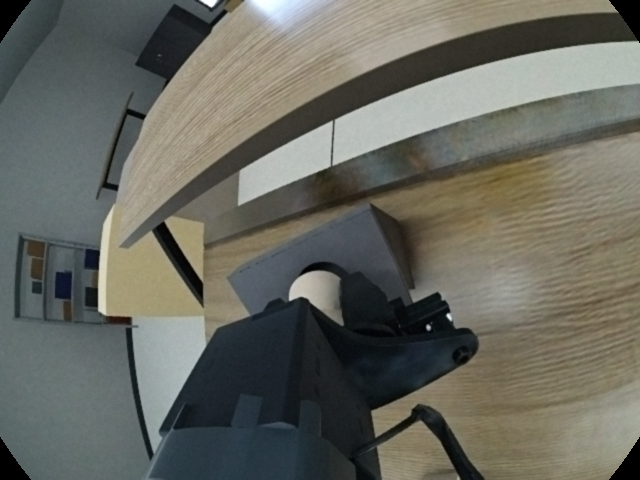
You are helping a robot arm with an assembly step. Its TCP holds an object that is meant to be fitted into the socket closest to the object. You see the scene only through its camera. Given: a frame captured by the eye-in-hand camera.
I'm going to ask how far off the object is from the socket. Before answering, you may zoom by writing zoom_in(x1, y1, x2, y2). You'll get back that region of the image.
zoom_in(260, 210, 390, 340)
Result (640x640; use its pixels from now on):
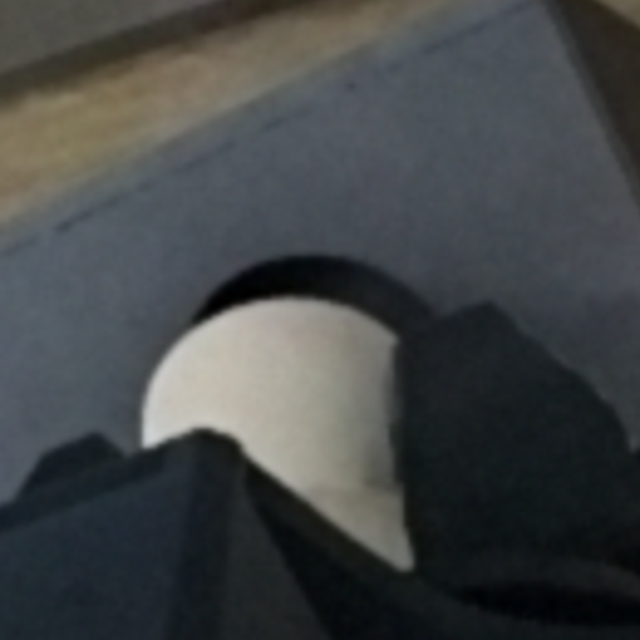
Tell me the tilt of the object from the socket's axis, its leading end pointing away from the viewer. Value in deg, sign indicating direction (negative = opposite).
-4
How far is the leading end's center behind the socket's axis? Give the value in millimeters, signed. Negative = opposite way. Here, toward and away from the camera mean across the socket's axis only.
-1.3
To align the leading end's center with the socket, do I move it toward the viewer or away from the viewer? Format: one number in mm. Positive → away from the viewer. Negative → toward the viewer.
+1.3
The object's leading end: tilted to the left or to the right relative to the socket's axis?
left
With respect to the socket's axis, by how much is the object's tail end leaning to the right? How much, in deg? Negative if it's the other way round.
+12
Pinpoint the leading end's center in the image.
x=285, y=416
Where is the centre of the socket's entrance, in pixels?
x=316, y=384
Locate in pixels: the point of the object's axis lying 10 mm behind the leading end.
x=290, y=472
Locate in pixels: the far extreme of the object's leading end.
x=252, y=521
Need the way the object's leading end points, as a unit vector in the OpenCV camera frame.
[-0.05, -0.39, 0.92]
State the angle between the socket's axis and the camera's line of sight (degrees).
28°
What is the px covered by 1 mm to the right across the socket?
8.6
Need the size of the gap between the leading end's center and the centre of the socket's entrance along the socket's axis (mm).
11.6 mm
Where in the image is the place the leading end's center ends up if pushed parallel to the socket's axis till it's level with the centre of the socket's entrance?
x=300, y=369
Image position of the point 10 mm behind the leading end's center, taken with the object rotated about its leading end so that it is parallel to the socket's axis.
x=271, y=462
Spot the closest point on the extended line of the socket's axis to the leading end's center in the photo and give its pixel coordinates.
x=303, y=432
